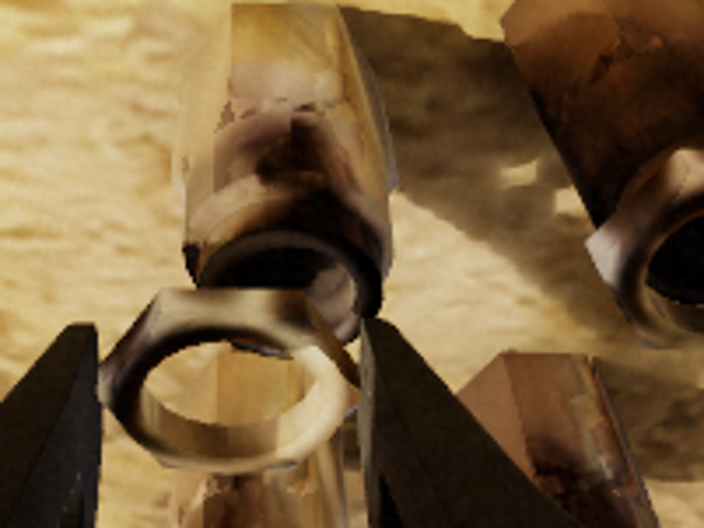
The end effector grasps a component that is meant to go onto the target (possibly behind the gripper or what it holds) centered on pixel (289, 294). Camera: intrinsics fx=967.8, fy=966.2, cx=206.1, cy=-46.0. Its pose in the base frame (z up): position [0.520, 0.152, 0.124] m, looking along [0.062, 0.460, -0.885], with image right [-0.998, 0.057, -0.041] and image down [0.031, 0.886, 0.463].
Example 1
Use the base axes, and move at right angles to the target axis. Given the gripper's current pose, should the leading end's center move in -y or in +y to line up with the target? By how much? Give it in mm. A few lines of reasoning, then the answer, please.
Move right ≈ 6.8 mm, along [-1.00, 0.02, 0.00]
Move away from the camera ≈ -4.2 mm, along [0.02, 1.00, 0.00]
y: 6.8 × 0.02 + -4.2 × 1.0 = -4.1 mm
Answer: 4.1 mm -y
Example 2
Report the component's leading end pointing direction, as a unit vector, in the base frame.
[0.03, -0.03, -1.00]
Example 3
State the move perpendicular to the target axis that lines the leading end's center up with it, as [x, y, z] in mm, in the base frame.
[-6.9, -4.1, 0.0]
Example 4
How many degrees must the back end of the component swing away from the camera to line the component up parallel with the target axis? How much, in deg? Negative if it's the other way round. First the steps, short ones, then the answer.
Leading end at [229, 370]
10 mm back along its center line: [230, 455]
If it were straight, that would be at [227, 454]
The difference has a component of 1.9 px away from the camera
At about 6.45 px/mm, that's 1.9 / 6.45 = 0.3 mm
Its back end leans asin(0.3 / 10) = 2° that way, so its leading end points towards the camera
Answer: -2
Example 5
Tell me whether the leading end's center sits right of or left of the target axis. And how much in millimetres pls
6.8 mm left
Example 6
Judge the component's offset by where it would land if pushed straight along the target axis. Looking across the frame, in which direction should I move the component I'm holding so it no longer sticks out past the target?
To the right.
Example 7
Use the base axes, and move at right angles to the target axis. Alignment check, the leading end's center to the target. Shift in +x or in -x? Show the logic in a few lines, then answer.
Move right ≈ 6.8 mm, along [-1.00, 0.02, 0.00]
Move away from the camera ≈ -4.2 mm, along [0.02, 1.00, 0.00]
x: 6.8 × -1.0 + -4.2 × 0.02 = -6.9 mm
Answer: -x
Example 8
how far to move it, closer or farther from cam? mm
closer, 4.2 mm
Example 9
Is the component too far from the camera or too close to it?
Too far from the camera, by 4.2 mm.
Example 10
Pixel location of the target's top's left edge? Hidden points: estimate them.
[195, 293]
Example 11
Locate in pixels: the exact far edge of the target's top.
[289, 359]
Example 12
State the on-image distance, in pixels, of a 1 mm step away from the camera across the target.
6.4
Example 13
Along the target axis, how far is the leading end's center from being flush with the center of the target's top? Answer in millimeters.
6.8 mm
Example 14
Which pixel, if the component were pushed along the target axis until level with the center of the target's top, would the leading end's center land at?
[230, 320]
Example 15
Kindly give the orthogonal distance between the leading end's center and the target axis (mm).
8.0
